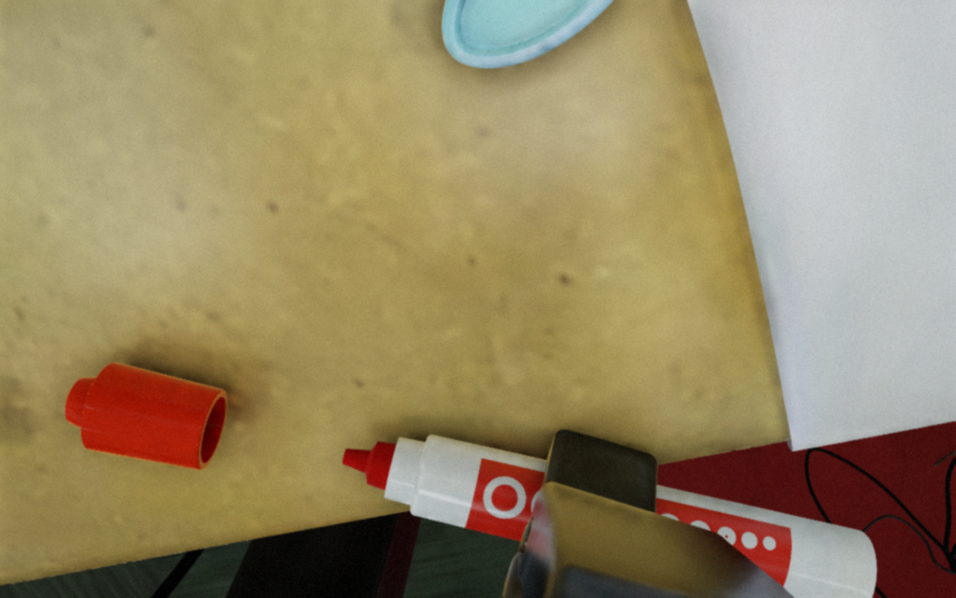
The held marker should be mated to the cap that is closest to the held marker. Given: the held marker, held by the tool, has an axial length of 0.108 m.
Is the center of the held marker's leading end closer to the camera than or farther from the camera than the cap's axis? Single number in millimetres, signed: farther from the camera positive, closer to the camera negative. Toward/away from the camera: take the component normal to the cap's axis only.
2.1
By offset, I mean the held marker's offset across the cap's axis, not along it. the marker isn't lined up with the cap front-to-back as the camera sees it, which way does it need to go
forward, toward the camera
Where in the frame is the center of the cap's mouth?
(213, 429)
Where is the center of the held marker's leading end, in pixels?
(344, 456)
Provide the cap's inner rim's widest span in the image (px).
68 px
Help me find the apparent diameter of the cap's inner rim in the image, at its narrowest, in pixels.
17 px
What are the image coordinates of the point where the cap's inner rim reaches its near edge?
(204, 427)
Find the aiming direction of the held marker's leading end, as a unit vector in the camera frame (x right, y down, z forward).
[-0.97, -0.23, -0.01]
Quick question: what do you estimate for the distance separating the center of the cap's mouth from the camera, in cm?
18.2 cm
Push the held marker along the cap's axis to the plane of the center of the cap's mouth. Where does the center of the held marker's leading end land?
(216, 428)
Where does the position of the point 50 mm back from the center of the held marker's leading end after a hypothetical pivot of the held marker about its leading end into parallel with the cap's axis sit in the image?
(582, 507)
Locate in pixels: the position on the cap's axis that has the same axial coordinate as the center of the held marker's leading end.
(342, 457)
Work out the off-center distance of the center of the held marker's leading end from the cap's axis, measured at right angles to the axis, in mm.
2.1 mm
